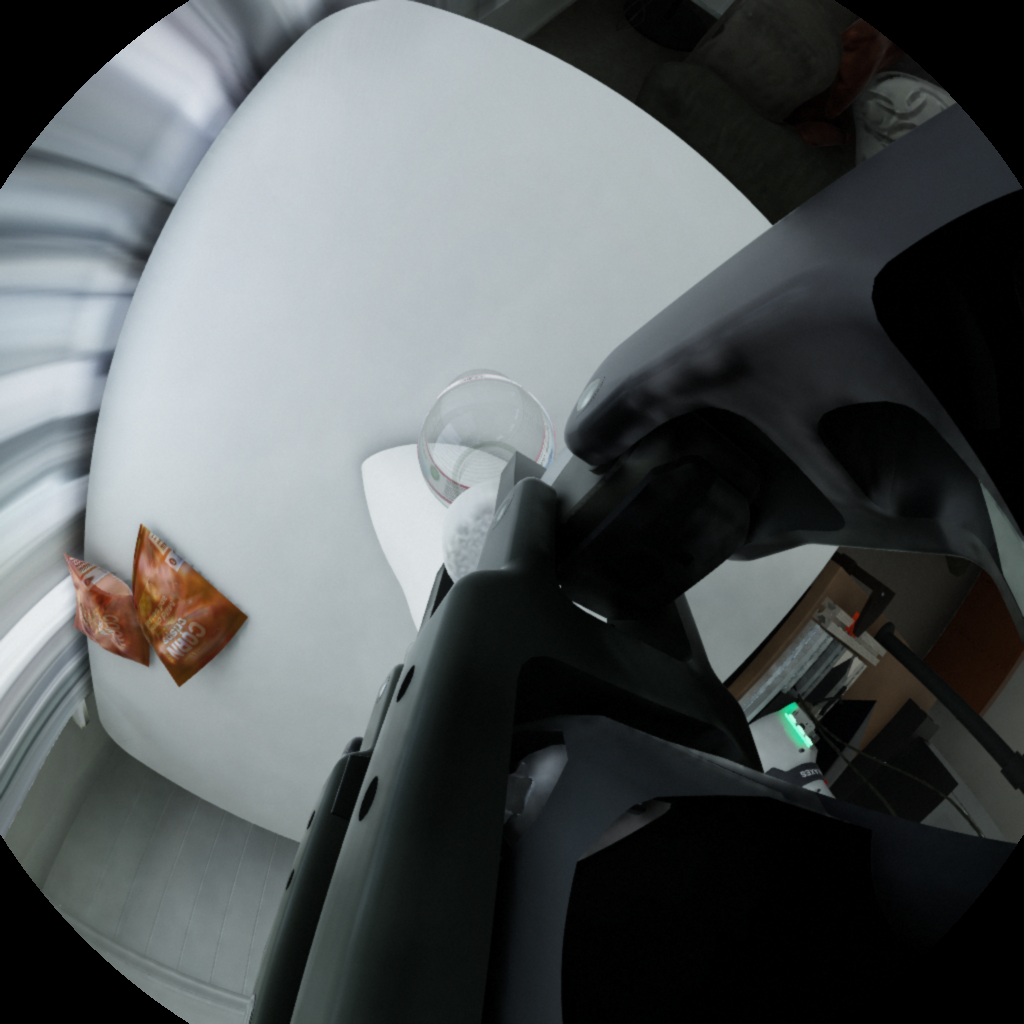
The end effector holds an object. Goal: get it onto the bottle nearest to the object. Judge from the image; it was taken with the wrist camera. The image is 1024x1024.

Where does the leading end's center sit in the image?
[499, 531]
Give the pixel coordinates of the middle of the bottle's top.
[492, 489]
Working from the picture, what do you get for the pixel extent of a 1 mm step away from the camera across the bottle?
2.9
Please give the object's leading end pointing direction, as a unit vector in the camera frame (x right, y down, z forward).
[-0.17, -0.47, 0.87]
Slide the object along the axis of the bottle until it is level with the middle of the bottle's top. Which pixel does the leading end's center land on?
[492, 483]
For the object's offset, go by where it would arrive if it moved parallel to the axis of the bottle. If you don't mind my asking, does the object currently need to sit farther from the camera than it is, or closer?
farther
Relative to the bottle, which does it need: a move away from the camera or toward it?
away
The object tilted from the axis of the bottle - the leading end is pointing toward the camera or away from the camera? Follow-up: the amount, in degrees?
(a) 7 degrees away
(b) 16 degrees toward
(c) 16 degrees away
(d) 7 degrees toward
d
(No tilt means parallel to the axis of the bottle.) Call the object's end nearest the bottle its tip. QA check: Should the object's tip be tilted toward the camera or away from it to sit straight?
The tip should be tilted 7° away from the camera.
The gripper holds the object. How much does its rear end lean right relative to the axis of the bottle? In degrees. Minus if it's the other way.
4
